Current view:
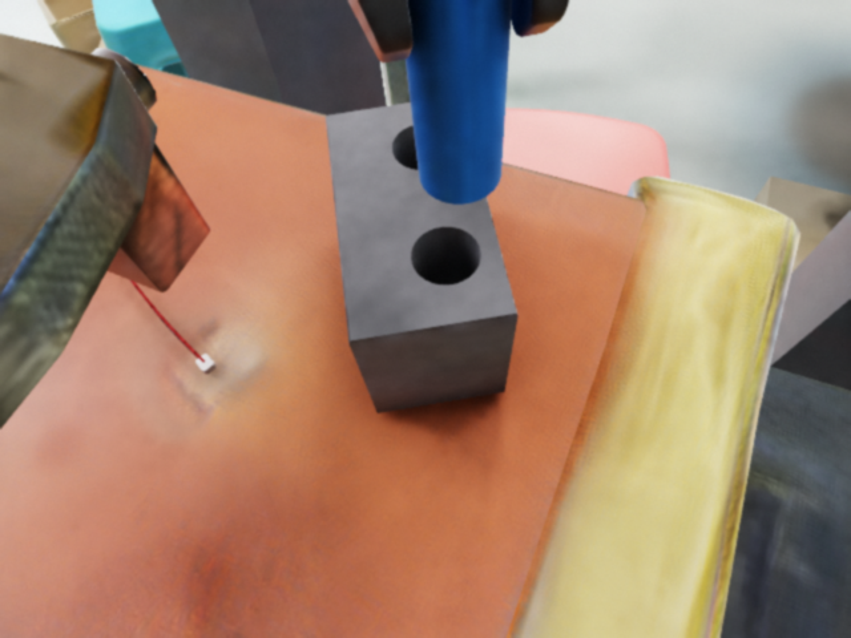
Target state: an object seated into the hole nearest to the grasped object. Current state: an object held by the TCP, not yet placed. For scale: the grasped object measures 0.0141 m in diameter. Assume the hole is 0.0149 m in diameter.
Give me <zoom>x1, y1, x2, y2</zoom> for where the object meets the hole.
<zoom>230, 10, 750, 530</zoom>
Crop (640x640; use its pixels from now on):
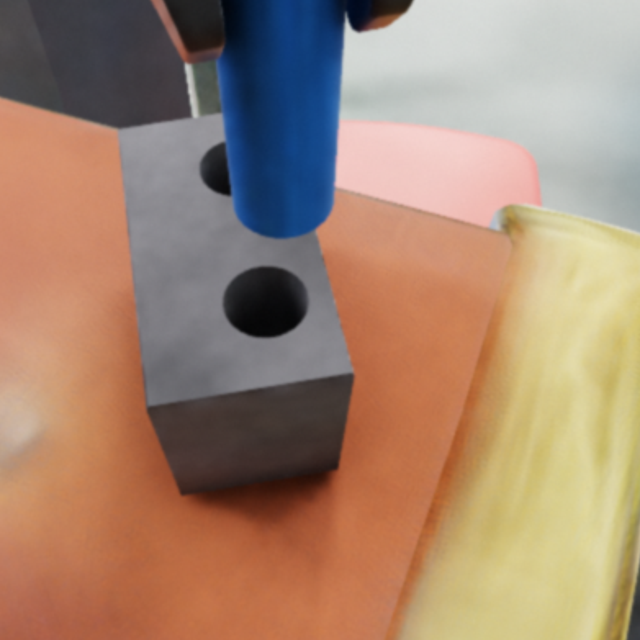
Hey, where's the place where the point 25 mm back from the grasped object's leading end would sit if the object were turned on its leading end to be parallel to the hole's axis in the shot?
[282, 47]
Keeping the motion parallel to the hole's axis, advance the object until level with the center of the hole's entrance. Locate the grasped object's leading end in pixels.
[284, 305]
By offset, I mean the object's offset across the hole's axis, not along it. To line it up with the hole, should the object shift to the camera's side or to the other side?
the other side
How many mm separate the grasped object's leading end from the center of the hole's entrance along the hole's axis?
26.0 mm
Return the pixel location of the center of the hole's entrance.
[265, 301]
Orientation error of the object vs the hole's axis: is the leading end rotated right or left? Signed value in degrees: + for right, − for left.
0.7
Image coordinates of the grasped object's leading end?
[283, 203]
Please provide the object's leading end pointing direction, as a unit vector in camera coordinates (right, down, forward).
[0.07, 0.48, 0.88]
